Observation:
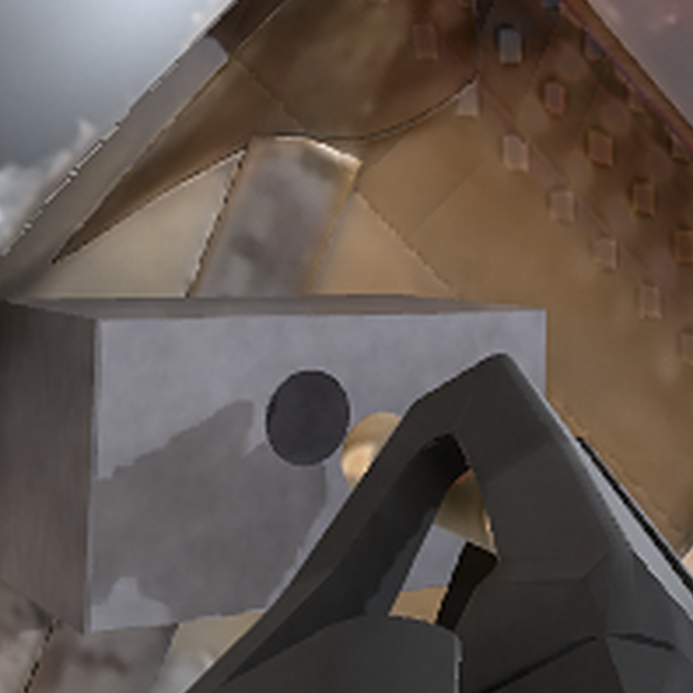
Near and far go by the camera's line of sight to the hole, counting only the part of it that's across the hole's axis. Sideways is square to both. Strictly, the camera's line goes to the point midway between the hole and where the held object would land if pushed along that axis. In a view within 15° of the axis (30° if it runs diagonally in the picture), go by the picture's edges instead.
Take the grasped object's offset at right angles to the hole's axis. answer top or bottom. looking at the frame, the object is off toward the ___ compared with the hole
bottom
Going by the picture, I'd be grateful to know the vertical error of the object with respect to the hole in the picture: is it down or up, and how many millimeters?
Down, 2.4 mm
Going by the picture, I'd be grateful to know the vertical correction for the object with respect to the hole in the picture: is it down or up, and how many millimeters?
Up, 2.4 mm
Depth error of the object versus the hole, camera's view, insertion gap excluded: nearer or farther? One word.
farther
